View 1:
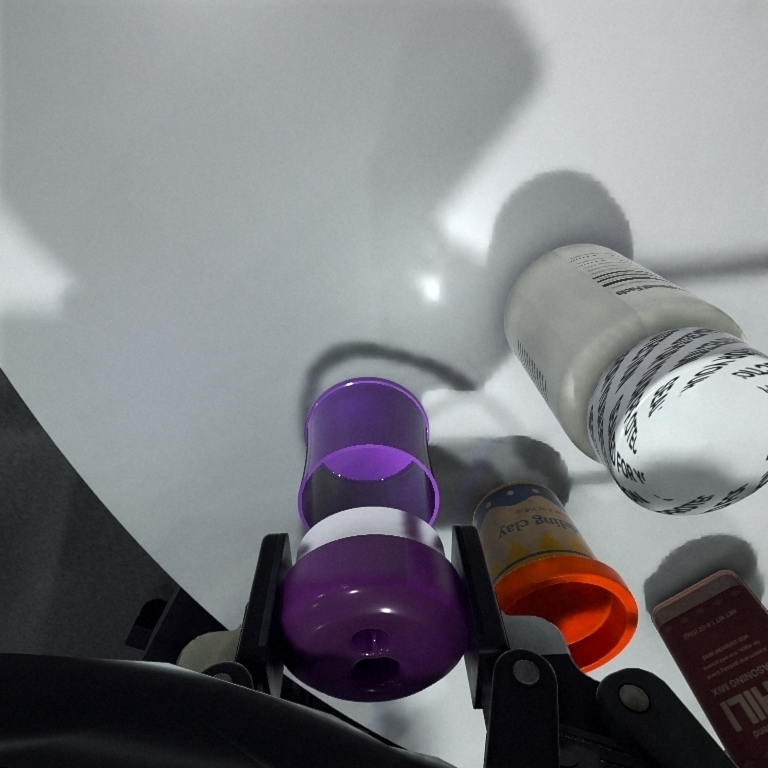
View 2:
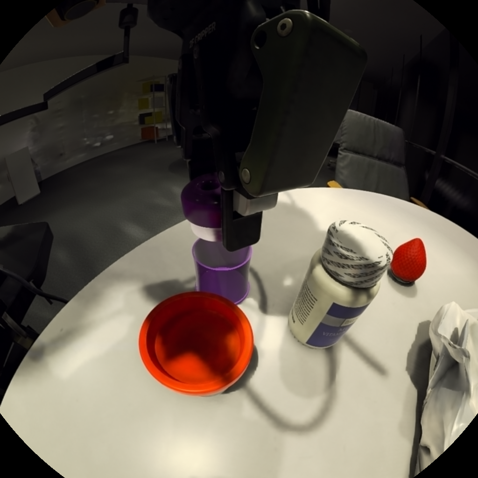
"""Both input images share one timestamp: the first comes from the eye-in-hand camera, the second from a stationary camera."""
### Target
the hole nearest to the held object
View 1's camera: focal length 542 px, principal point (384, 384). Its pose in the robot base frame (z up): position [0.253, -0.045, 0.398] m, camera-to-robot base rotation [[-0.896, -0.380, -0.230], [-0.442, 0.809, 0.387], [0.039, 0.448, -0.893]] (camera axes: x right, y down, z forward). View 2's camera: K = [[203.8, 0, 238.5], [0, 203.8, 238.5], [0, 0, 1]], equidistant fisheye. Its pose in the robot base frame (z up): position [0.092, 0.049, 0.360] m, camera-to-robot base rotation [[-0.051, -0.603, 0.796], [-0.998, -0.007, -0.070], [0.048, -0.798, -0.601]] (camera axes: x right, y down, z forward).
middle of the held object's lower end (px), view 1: (371, 560)
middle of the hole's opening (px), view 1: (368, 504)
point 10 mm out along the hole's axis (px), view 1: (369, 526)
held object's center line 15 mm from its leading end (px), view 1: (372, 609)
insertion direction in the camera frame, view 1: [-0.04, -0.45, 0.89]
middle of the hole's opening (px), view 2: (222, 248)
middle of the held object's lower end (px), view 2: (221, 221)
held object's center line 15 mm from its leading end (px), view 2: (219, 201)
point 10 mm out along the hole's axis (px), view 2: (221, 237)
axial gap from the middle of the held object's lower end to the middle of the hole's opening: 23.1 mm
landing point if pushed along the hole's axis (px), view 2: (221, 249)
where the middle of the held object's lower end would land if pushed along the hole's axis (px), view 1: (369, 505)
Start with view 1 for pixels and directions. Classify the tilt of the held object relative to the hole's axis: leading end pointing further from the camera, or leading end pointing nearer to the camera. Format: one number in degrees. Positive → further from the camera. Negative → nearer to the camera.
-5
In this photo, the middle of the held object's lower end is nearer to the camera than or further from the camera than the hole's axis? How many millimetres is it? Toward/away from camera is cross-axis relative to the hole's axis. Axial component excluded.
0.5 mm further
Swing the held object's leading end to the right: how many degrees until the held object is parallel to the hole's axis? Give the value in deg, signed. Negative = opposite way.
0
